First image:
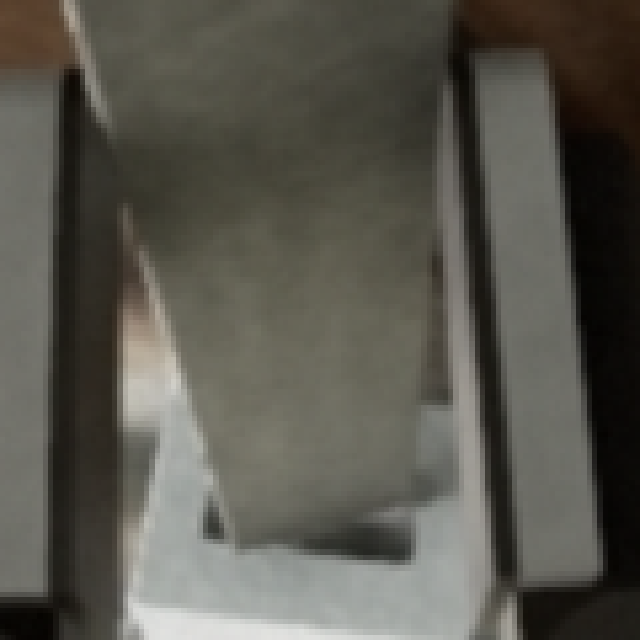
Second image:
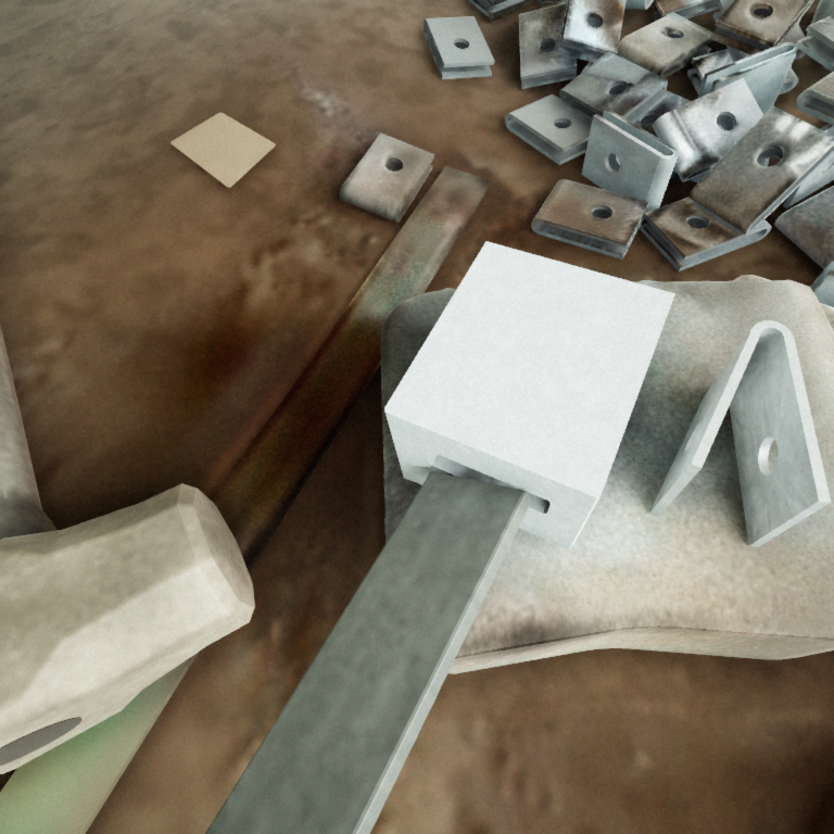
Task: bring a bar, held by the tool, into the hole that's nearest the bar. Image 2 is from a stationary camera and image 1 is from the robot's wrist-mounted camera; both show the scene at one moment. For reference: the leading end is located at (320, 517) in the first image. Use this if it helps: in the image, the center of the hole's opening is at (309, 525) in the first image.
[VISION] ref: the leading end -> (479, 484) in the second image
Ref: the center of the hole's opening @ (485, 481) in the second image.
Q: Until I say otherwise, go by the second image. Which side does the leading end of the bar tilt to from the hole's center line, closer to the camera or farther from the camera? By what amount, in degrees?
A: Farther, 6°
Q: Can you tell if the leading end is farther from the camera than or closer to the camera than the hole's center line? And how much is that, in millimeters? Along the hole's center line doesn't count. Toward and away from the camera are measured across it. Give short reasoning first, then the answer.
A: The second image: leading end at (479, 484), hole at (485, 481)
The first image: leading end at (320, 517), hole at (309, 525)
Let g be the gap along the axis, d the offset away from the second image's camera, and s the offset to the right in the second image
s ≈ -1.1 mm
In the second image it looks 1.2 mm out along the axis: 0.93 g + 0.36 d = 1.2
In the first image it looks 1.0 mm out along the axis: 0.35 g + 0.85 d + 0.39 s = 1.0
Solving: g = 0.8 mm, d = 1.4 mm
So: Farther, 1.4 mm
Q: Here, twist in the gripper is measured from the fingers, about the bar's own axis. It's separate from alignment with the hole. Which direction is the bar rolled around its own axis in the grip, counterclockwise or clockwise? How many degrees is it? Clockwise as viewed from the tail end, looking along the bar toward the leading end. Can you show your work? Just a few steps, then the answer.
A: Across its leading end, its midline runs from (434, 474) to (530, 495)
Square in the fingers, that would run from (430, 466) to (532, 504)
So it's rolled about 14° counterclockwise
So: Counterclockwise, 14°
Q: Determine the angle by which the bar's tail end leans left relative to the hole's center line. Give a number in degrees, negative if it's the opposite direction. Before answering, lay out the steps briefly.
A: Leading end at (479, 484)
50 mm back along its center line: (352, 711)
If it were straight, that would be at (365, 719)
The difference has a component of 14.9 px left
At about 5.78 px/mm, that's 14.9 / 5.78 = 2.6 mm
Its tail end leans asin(2.6 / 50) = 3° that way, so its leading end points right
So: 3
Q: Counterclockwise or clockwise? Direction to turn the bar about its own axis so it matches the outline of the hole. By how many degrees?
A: Clockwise, 24°
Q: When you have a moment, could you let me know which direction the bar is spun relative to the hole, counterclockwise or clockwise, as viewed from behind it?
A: Counterclockwise
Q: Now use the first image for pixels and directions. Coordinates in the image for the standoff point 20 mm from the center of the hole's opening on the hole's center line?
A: (301, 468)
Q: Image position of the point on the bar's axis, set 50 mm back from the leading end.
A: (307, 402)
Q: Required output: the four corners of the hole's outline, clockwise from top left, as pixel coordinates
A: (209, 485), (419, 511), (412, 565), (199, 539)
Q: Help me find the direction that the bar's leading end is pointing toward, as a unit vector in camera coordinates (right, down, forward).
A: [-0.03, 0.43, 0.90]
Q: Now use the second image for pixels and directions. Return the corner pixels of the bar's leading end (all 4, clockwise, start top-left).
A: (430, 469), (527, 489), (532, 501), (437, 479)
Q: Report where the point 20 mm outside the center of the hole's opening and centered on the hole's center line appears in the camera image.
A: (445, 565)
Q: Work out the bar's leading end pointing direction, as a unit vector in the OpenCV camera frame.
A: [0.49, -0.72, 0.49]
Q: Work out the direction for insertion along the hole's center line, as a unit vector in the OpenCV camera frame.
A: [0.45, -0.79, 0.41]
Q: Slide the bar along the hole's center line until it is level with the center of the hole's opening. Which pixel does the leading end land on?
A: (480, 481)
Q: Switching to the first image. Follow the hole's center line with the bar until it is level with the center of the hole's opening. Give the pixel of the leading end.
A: (320, 519)
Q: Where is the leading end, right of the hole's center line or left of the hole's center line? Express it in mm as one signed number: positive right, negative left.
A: 1.5
